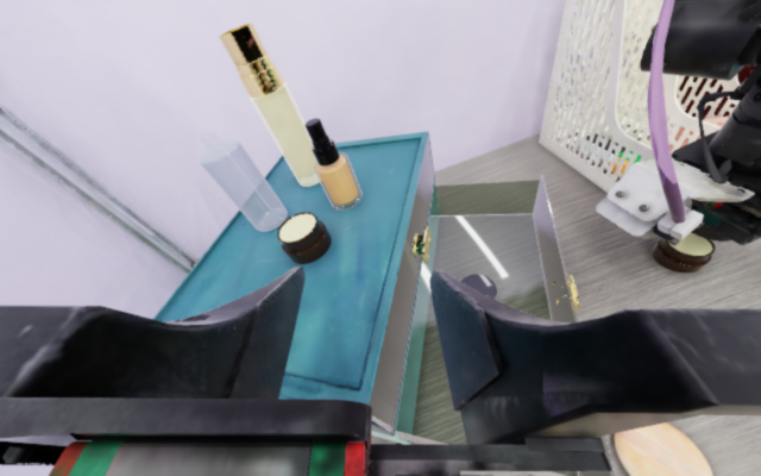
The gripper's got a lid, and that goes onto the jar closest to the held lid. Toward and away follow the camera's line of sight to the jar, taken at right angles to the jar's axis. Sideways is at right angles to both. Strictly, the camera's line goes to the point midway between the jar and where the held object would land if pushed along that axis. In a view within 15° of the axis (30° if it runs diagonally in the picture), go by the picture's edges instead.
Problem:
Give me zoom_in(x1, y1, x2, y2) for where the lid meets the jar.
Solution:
zoom_in(641, 190, 761, 310)
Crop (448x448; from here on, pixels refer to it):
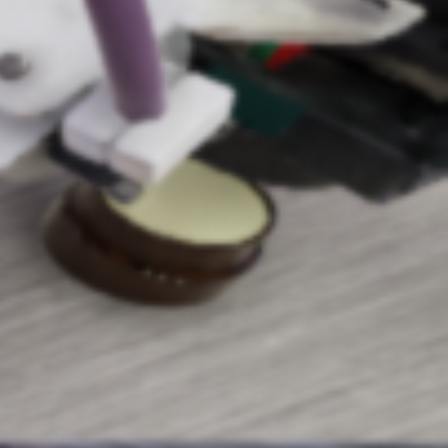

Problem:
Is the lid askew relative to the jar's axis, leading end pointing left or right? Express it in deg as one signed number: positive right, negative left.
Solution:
-3

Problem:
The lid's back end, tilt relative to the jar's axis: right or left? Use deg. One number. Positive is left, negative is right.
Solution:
-3

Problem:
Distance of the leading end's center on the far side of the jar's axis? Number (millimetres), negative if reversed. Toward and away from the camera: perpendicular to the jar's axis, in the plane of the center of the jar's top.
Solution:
9.9

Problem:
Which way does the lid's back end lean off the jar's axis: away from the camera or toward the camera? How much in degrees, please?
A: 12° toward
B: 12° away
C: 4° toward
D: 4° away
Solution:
D

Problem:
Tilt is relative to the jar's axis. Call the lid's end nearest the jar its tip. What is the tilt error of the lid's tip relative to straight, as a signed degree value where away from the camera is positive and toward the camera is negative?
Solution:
-4°

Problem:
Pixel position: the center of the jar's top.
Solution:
[182, 195]

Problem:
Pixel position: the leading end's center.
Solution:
[255, 132]

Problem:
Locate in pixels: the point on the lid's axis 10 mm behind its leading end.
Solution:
[281, 108]

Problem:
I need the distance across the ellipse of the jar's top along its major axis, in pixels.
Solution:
188

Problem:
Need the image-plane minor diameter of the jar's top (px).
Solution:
91

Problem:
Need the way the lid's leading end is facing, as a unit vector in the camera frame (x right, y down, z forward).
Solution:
[0.17, 0.67, 0.73]

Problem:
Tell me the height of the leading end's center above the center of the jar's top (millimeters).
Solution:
22.1

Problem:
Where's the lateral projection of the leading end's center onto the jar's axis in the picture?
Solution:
[226, 147]

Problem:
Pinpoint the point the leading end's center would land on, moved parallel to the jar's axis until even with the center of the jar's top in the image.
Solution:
[210, 181]
